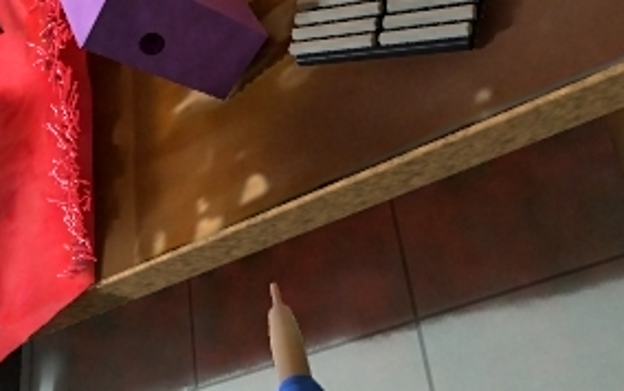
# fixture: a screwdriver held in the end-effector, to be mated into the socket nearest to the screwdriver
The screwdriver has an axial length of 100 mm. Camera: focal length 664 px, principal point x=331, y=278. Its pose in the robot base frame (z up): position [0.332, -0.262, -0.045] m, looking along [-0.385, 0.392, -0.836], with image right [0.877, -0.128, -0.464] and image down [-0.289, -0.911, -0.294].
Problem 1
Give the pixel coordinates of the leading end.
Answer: x=273, y=285
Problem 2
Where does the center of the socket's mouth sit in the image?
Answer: x=152, y=44
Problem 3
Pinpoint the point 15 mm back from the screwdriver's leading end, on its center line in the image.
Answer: x=285, y=337
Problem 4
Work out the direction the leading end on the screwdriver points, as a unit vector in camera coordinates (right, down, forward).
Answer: [-0.23, -0.71, 0.67]
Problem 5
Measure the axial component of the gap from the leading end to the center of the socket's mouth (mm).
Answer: 94 mm
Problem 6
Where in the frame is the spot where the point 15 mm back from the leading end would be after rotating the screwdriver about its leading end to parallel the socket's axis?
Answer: x=300, y=339
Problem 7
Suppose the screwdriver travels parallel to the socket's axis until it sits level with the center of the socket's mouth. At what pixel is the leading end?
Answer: x=150, y=43
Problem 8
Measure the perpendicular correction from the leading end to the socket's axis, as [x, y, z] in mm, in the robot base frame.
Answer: [0.0, 0.0, -0.5]
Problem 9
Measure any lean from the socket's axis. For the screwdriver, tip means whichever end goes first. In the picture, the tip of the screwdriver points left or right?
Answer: right
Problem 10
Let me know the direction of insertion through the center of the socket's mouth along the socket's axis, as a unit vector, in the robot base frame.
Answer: [-0.35, 0.94, 0.00]
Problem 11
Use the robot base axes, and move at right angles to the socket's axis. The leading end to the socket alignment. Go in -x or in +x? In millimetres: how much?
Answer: 0 mm
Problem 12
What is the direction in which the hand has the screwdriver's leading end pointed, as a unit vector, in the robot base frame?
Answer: [-0.25, 0.94, -0.24]
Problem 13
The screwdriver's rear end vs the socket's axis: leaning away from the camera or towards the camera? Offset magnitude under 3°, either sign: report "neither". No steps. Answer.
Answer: Towards
